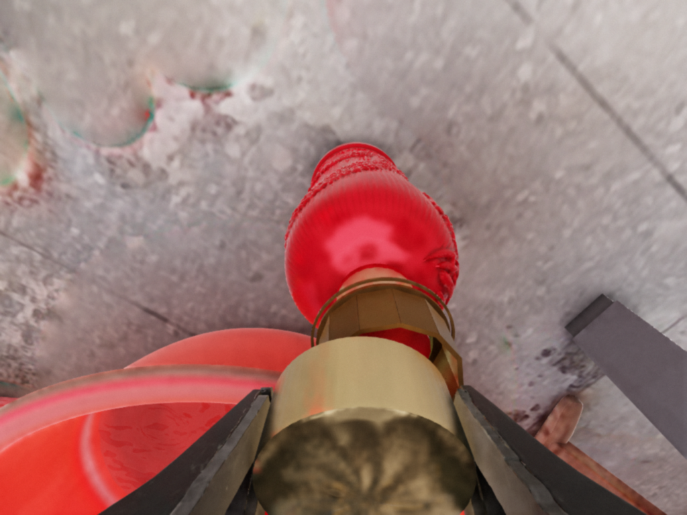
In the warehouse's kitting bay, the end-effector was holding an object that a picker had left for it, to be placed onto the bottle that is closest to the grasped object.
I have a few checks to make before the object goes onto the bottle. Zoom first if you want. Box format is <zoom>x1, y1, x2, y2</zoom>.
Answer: <zoom>150, 105, 560, 515</zoom>
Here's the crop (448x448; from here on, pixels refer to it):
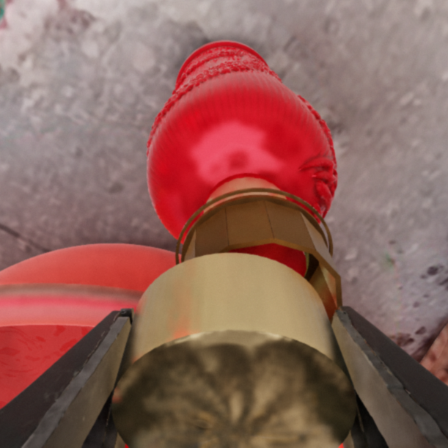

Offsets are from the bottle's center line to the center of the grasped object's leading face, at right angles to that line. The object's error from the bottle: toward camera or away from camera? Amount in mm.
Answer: Away from camera, 1 mm.

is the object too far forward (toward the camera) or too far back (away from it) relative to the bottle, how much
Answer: too far back, 1 mm

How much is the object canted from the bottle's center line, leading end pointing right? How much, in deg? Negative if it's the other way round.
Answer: 1

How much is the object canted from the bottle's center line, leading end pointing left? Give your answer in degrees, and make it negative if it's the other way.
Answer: -1
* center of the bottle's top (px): x=263, y=305
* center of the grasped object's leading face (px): x=229, y=328
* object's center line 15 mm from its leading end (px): x=231, y=385
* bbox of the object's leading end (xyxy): [134, 251, 325, 391]
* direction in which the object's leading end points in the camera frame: [0.01, -0.42, 0.91]
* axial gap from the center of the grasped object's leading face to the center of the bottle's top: 5 mm
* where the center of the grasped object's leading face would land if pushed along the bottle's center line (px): x=228, y=312
